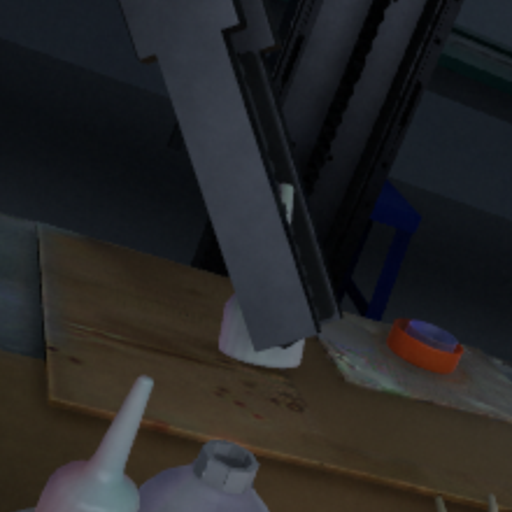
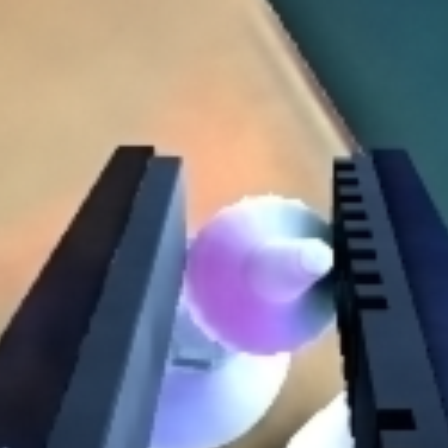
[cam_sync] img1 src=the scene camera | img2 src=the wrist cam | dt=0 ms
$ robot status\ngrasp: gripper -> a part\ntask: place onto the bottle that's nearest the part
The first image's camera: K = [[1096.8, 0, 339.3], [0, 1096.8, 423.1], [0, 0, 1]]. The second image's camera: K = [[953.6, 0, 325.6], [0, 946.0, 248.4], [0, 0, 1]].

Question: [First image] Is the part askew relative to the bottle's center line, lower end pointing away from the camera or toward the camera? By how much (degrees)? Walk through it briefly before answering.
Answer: If it were straight, the part would be seen about 69° from end-on
It's seen about 72° from end-on
Its top leans 72 - 69 = 3° away from the camera, so its lower end points toward the camera
So: 3° toward

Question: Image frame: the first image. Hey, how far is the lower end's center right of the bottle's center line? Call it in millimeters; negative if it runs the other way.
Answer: -2.3

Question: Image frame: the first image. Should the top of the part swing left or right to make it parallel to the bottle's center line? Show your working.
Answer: Lower end at (259, 358)
30 mm back along its center line: (283, 209)
If it were straight, that would be at (315, 221)
The difference has a component of 34.0 px left
At about 5.31 px/mm, that's 34.0 / 5.31 = 6.4 mm
Its top leans asin(6.4 / 30) = 12° that way, so its lower end points right
So: Right

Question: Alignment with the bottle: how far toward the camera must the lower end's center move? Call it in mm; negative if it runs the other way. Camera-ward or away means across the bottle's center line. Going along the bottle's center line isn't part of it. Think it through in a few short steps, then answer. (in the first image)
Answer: The first image: lower end at (259, 358), bottle at (231, 455)
The second image: lower end at (256, 279), bottle at (199, 315)
Let g be the gap along the axis, d the offset away from the first image's camera, and s the offset to the right in the first image
s ≈ -2.3 mm
In the first image it looks 20.0 mm out along the axis: 0.89 g + 0.45 d = 20.0
In the second image it looks 4.8 mm across the axis (right is positive): -0.91 d - 0.41 s = 4.8
Solving: g = 24.6 mm, d = -4.2 mm
So: -4.2
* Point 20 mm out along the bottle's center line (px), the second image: (211, 275)
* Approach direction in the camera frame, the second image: [-0.19, 0.30, 0.93]
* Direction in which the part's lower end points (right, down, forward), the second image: [-0.19, 0.08, 0.98]
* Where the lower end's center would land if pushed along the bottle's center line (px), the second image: (233, 327)
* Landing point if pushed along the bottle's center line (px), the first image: (217, 459)

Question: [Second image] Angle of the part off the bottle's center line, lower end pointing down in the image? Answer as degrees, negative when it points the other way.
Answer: -13
